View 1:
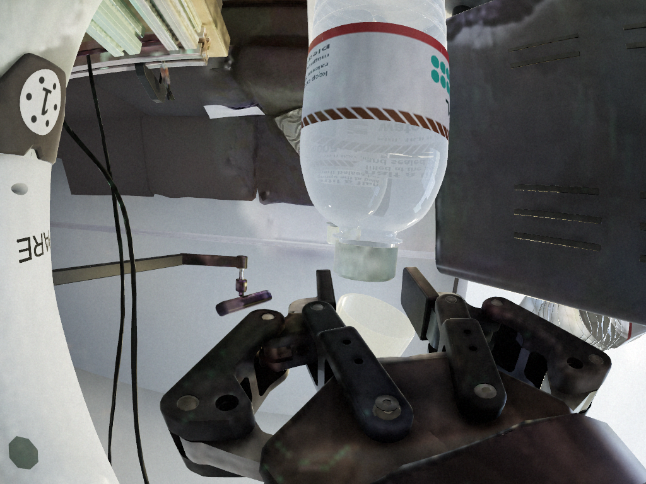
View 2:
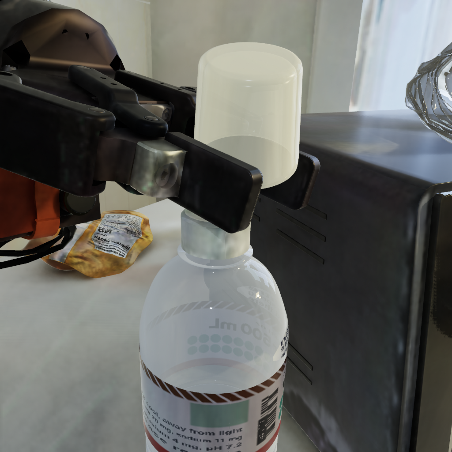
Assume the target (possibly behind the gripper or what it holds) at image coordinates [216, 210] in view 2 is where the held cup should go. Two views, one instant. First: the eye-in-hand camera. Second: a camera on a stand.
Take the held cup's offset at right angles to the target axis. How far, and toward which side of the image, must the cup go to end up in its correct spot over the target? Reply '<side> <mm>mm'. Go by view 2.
left 10.5mm
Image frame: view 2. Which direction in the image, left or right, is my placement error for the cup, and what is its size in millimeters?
Right, 10.5 mm
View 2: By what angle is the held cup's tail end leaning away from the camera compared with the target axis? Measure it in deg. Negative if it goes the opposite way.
-19
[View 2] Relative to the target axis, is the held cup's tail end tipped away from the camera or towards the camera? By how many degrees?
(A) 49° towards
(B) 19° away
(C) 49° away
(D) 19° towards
D
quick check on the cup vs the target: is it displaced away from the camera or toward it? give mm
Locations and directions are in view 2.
away from the camera, 4.5 mm
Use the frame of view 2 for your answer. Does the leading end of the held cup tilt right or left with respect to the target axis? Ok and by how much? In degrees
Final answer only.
0°
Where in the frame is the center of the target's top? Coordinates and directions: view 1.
(364, 275)
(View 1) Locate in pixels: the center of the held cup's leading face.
(378, 314)
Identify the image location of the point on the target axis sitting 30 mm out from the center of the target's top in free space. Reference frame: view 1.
(357, 340)
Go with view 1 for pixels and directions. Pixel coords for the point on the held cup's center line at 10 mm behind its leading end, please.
(369, 331)
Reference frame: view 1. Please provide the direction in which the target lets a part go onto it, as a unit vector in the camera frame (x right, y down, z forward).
[0.08, -0.99, -0.10]
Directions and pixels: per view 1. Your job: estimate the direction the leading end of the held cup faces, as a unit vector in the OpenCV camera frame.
[0.35, -0.90, -0.26]
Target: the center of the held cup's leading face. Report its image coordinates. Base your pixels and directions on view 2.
(245, 160)
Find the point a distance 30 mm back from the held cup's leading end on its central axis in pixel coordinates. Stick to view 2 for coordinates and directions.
(249, 82)
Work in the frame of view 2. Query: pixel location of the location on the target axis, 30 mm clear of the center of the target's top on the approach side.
(217, 132)
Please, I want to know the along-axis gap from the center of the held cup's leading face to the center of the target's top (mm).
19.1 mm
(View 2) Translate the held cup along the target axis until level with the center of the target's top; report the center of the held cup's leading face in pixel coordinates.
(243, 207)
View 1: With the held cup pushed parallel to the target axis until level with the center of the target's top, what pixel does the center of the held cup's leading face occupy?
(382, 274)
